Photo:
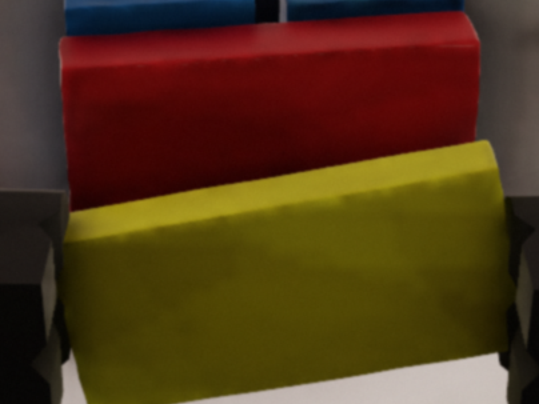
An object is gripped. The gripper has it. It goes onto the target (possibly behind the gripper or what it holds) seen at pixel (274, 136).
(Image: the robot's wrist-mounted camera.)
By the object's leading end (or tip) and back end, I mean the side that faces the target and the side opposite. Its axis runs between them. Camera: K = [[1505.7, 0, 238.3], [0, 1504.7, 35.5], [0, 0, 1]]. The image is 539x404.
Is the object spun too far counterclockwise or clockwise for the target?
Counterclockwise

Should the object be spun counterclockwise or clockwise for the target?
Clockwise

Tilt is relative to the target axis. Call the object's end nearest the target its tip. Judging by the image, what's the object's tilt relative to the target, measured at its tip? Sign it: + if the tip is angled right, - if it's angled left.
6°

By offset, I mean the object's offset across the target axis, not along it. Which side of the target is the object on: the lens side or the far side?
the far side

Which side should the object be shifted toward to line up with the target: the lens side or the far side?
the lens side

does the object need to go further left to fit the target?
no

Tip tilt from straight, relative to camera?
10° away from the camera.

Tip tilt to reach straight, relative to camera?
10° toward the camera.

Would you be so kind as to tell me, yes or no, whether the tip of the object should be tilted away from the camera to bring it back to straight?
No

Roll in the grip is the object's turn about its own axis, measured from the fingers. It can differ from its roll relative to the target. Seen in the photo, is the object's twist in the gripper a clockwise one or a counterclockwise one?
It's a counterclockwise twist.

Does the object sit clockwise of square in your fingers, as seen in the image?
No
